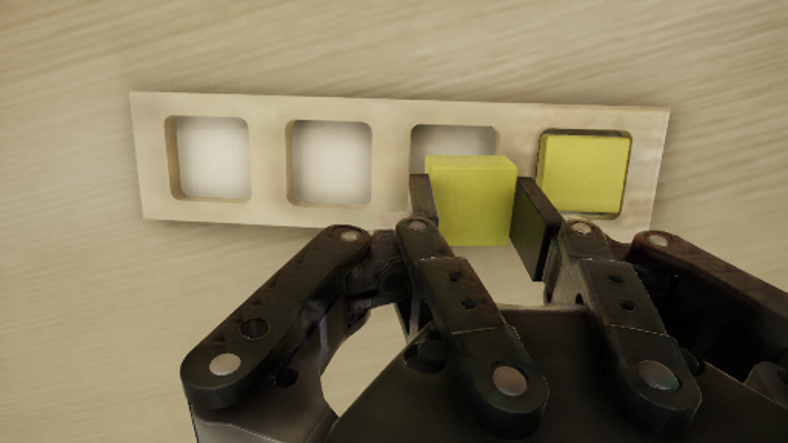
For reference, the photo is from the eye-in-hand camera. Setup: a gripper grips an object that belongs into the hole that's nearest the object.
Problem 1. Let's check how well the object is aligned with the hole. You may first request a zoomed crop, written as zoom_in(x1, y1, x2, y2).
zoom_in(350, 50, 580, 280)
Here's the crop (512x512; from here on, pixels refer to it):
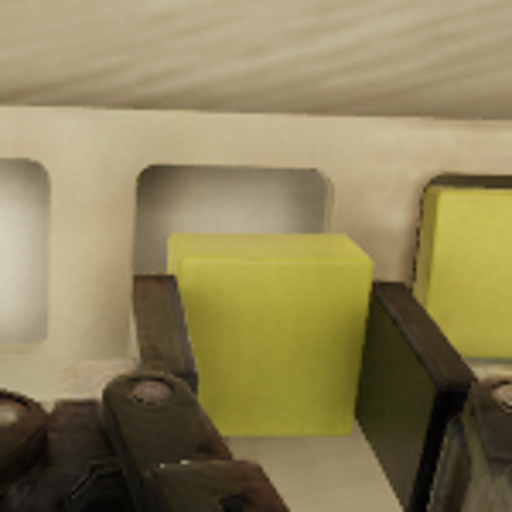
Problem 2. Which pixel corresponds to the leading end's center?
[251, 318]
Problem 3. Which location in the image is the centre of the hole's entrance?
[228, 267]
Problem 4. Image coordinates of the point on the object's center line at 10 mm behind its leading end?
[262, 337]
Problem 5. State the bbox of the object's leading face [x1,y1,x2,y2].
[159, 231, 347, 399]
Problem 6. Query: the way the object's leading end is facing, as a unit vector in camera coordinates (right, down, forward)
[-0.05, -0.37, 0.93]
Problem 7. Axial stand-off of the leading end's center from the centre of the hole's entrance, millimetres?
Hard to tell when looking along the axis: roughly 0 to 20 mm. A look from the side would settle it.
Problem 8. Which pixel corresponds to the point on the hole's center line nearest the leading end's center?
[231, 275]
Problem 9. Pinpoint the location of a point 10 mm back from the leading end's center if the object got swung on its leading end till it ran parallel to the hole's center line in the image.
[255, 330]
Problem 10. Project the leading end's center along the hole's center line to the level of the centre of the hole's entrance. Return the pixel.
[247, 308]
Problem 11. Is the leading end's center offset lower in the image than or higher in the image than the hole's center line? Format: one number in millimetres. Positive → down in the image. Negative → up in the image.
+7.5
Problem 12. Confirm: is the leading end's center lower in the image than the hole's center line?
yes
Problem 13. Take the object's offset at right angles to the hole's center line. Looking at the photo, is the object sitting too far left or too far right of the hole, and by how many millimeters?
Too far right, 3.7 mm
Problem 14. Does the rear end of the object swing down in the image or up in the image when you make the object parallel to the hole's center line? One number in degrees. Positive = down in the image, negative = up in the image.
-7
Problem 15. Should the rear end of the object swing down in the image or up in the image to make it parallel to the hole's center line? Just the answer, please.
up
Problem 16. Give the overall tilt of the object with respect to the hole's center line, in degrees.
10
